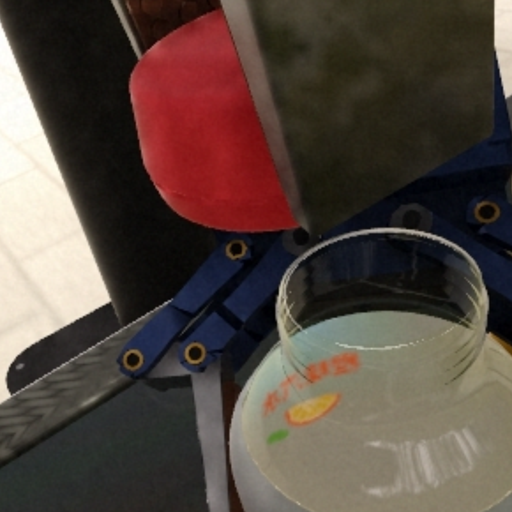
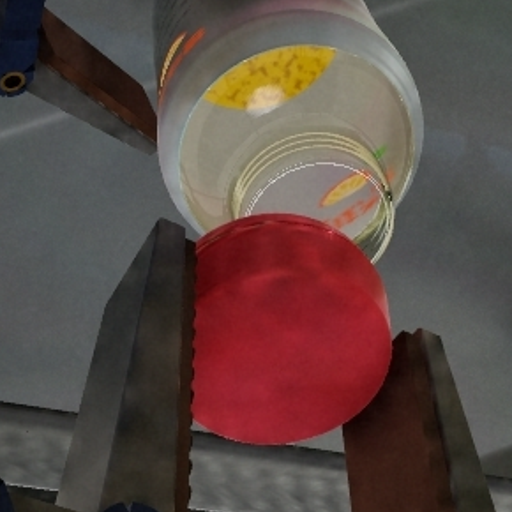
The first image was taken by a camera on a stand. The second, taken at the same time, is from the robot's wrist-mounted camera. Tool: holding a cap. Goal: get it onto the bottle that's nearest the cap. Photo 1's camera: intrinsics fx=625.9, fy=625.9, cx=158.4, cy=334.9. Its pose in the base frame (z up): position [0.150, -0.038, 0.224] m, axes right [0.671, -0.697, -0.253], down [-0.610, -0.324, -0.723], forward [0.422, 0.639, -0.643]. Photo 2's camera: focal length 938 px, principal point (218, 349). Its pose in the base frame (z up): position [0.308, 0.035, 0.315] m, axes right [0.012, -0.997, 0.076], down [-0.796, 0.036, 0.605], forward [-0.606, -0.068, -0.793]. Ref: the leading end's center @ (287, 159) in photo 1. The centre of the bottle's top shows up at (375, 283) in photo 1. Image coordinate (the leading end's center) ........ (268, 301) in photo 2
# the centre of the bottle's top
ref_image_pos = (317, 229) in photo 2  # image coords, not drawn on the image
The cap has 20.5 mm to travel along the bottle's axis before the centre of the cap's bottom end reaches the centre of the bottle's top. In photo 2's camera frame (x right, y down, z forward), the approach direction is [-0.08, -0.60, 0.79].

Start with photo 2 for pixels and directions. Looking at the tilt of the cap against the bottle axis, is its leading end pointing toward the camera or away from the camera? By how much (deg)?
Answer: toward, 1°

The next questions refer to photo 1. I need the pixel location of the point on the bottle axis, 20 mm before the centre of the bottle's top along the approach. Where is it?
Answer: (371, 167)

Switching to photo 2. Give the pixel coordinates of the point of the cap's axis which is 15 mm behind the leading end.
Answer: (277, 355)

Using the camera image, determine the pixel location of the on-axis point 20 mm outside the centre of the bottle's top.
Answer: (335, 286)

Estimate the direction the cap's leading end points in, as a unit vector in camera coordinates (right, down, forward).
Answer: [-0.06, -0.62, 0.78]

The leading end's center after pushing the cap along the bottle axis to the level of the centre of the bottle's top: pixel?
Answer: (255, 241)

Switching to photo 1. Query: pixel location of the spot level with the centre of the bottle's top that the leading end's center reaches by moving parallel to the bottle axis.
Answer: (302, 272)

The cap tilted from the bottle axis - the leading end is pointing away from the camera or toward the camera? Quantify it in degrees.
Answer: away, 1°

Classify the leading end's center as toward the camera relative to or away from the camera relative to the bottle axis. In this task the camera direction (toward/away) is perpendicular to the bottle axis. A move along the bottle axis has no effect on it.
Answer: away

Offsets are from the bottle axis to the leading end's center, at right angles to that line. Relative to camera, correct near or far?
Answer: Near
